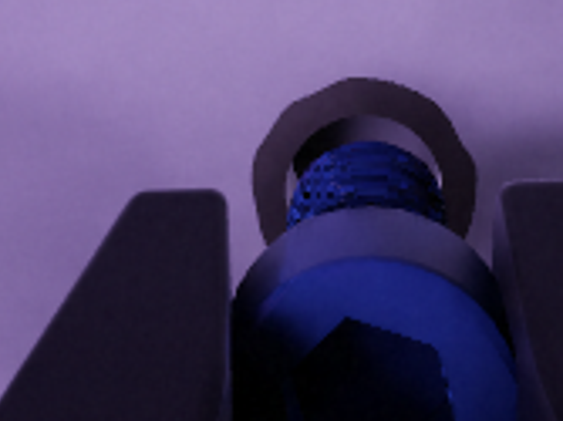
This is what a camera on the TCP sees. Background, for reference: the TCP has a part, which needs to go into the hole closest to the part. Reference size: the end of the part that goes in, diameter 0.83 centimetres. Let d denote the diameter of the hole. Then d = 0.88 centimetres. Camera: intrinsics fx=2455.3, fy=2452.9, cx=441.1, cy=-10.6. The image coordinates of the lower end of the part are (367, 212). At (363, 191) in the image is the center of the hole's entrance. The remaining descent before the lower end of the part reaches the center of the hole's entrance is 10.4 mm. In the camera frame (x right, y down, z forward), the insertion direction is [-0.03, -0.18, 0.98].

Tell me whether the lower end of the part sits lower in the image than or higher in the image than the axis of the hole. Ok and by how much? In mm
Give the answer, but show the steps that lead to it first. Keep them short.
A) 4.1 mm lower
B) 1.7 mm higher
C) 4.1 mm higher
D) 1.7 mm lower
Leading end at (367, 212), hole at (363, 191)
Gap along the axis ≈ 10.4 mm
Pushed straight in, it lands at (367, 162)
Its miss has a component of 28.5 px toward the top of the picture
Scale that way ≈ 17.19 px/mm
Offset = 28.5 / 17.19 = 1.7 mm
So: B

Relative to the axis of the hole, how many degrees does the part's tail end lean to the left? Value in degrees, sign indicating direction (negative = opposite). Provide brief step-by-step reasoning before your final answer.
Leading end at (367, 212)
20 mm back along its center line: (368, 331)
If it were straight, that would be at (368, 336)
The difference has a component of 0.7 px to the left
At about 22.7 px/mm, that's 0.7 / 22.7 = 0.0 mm
Its tail end leans asin(0.0 / 20) = 0° that way
So: 0

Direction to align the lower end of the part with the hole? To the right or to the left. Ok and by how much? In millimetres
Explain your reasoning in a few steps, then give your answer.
Leading end at (367, 212), hole at (363, 191)
Gap along the axis ≈ 10.4 mm
Pushed straight in, it lands at (367, 162)
Its miss has a component of 3.5 px to the right
Scale that way ≈ 17.77 px/mm
Offset = 3.5 / 17.77 = 0.2 mm
So: 0.2 mm left

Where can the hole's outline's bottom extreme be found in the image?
(364, 266)

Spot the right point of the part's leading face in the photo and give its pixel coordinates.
(446, 212)

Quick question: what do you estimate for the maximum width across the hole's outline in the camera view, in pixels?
156

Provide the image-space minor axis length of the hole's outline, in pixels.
150

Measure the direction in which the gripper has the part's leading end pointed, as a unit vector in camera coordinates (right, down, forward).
[-0.03, -0.17, 0.98]

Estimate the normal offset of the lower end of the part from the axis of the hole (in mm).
1.7
